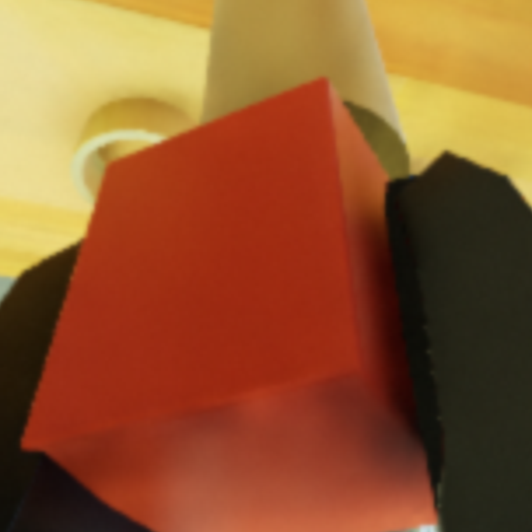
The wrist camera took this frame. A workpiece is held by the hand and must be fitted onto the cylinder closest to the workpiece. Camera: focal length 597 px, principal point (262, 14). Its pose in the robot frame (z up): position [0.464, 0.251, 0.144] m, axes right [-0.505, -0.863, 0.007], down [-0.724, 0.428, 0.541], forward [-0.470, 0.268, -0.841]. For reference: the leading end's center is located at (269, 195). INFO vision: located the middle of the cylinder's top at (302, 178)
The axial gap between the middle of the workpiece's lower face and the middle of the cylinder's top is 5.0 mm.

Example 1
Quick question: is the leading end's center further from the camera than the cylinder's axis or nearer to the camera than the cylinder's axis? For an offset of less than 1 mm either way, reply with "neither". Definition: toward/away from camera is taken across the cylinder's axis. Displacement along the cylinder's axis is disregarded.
nearer
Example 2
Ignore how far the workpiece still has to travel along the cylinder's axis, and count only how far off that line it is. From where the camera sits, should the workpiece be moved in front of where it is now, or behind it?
behind
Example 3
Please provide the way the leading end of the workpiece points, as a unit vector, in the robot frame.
[0.00, -0.02, -1.00]
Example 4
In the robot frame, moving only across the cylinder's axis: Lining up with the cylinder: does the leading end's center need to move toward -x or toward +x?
-x
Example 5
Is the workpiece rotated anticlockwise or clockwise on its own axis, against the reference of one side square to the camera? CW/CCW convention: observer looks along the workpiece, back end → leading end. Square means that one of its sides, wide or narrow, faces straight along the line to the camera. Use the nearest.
anticlockwise
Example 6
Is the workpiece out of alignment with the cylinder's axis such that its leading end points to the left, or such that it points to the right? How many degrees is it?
1.1° right
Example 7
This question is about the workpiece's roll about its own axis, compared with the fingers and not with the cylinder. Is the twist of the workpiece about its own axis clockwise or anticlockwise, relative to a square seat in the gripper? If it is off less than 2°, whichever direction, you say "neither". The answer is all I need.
anticlockwise
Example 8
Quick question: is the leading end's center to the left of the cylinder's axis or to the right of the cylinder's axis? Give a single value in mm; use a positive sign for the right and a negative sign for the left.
-4
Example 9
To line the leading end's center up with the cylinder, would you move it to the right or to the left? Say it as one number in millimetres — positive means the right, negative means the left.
4
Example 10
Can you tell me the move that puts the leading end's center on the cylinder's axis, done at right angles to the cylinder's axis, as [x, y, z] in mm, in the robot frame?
[-4.5, -2.7, 0.0]
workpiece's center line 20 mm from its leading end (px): (269, 359)
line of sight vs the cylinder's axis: 48.3°
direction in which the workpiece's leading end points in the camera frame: [0.01, -0.55, 0.84]
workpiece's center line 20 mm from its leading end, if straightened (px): (273, 359)
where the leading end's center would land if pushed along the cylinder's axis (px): (269, 165)
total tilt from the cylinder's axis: 1.2°
